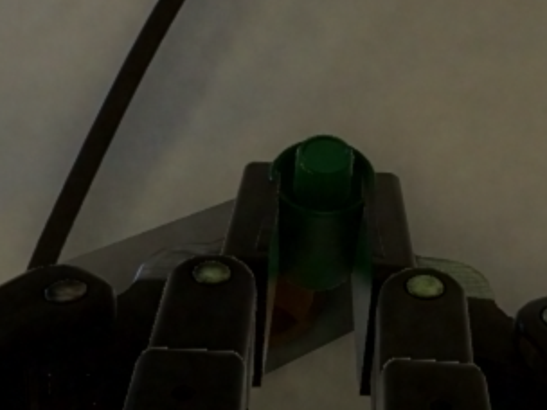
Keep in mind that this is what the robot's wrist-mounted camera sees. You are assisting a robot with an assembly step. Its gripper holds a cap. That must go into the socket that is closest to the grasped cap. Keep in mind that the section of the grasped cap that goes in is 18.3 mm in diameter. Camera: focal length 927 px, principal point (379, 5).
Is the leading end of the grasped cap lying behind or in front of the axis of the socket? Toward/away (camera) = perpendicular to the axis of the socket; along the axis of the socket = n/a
Behind
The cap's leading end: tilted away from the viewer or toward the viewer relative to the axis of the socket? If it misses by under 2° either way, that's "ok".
Away
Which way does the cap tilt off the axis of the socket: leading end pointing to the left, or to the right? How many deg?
0°
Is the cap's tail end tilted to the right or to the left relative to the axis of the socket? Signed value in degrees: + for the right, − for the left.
0
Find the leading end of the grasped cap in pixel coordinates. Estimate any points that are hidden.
(315, 257)
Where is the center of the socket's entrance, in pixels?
(251, 287)
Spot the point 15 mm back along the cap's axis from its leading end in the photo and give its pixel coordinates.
(320, 203)
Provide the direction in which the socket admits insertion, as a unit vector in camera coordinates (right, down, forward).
[-0.11, 0.85, 0.51]
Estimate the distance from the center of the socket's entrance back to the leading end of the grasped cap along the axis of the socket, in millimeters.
3.0
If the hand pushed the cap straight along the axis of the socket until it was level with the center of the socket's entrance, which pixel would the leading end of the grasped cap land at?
(314, 268)
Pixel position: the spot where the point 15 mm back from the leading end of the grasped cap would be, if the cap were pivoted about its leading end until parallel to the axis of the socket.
(321, 198)
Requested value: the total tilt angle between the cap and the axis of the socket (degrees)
4
